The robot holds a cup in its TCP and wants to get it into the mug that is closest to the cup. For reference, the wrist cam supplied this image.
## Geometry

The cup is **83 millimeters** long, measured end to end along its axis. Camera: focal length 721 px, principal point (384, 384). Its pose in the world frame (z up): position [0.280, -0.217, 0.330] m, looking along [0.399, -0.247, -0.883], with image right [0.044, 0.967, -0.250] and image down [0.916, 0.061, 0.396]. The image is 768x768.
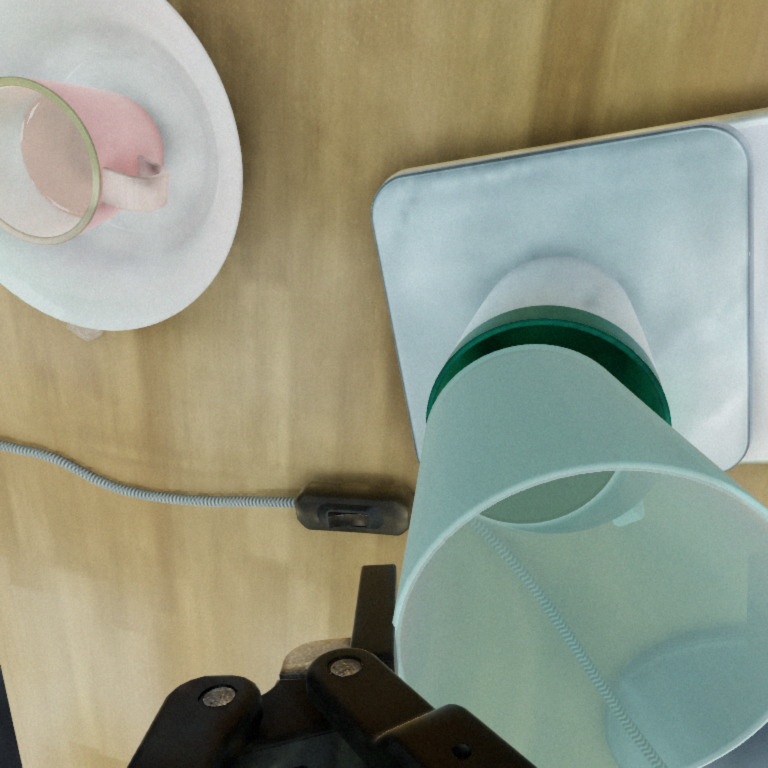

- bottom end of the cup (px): (527, 438)

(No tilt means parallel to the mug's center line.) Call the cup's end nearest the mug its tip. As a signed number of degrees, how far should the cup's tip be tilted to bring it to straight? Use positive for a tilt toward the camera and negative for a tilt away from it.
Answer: +2°

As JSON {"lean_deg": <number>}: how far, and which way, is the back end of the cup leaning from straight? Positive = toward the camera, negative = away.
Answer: {"lean_deg": 2}

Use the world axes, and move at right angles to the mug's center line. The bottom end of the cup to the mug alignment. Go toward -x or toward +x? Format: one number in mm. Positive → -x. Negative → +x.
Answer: -7.1
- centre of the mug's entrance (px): (543, 433)
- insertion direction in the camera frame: [0.25, -0.40, 0.88]

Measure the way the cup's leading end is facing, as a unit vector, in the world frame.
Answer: [0.01, -0.23, -0.97]

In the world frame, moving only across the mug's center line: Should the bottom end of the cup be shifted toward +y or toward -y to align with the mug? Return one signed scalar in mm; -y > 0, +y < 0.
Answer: -3.9

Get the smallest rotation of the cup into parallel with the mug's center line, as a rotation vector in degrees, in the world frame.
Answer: [13, 1, 0]
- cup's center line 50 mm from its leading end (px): (563, 542)
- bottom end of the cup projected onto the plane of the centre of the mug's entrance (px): (531, 412)

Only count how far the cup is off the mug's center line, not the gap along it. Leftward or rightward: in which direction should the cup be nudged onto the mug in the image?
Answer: Rightward

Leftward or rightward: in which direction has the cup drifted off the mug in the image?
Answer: Leftward
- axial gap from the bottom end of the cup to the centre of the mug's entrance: 17.4 mm

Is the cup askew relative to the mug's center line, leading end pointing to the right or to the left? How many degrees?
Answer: left, 13°

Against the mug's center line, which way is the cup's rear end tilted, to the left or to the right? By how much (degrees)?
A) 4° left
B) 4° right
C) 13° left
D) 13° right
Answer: D

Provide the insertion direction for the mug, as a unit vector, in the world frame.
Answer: [0.00, 0.00, -1.00]

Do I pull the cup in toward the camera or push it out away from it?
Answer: Push it out away from the camera, 6.7 mm.

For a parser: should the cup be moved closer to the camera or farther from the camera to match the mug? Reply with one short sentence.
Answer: It should be moved farther from the camera.
